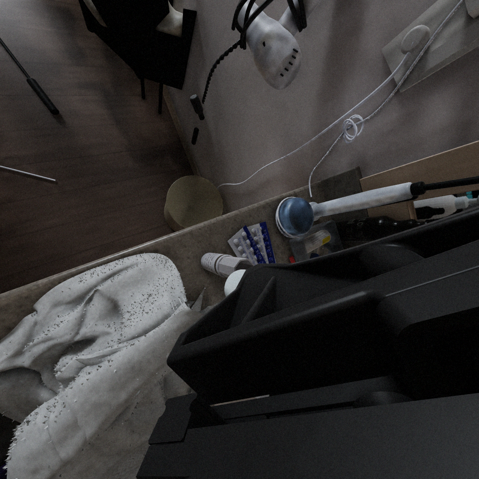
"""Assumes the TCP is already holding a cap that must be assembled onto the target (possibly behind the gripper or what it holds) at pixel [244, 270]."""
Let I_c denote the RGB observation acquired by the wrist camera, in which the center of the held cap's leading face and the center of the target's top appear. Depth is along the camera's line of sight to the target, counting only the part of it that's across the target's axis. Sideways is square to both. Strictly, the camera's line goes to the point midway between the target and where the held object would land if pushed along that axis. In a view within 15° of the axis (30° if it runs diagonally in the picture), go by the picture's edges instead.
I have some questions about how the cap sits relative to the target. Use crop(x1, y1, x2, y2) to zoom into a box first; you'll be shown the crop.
crop(180, 220, 280, 320)
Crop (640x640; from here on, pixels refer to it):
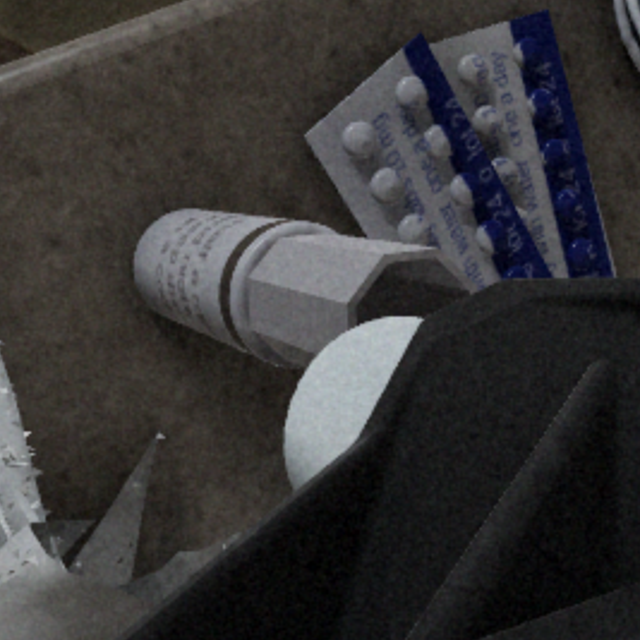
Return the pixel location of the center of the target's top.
(416, 325)
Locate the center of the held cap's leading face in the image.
(385, 428)
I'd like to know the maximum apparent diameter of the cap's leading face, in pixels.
232 px
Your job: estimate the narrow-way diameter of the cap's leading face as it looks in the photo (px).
196 px
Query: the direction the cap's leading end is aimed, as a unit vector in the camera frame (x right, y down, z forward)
[-0.43, 0.03, 0.90]
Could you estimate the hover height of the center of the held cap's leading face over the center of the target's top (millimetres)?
20.3 mm
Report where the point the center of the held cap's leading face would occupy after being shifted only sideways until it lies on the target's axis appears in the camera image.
(487, 344)
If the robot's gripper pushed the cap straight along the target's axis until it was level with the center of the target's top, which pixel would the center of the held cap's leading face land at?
(322, 399)
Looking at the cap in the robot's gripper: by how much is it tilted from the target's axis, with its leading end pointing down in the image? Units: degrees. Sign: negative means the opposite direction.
-1
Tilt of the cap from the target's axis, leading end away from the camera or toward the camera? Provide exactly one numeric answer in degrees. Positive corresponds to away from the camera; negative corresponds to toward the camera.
+1
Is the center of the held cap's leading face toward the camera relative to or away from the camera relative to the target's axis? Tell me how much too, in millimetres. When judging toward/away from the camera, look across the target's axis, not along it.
toward, 11.0 mm
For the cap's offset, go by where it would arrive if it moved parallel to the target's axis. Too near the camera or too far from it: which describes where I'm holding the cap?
Too near the camera.
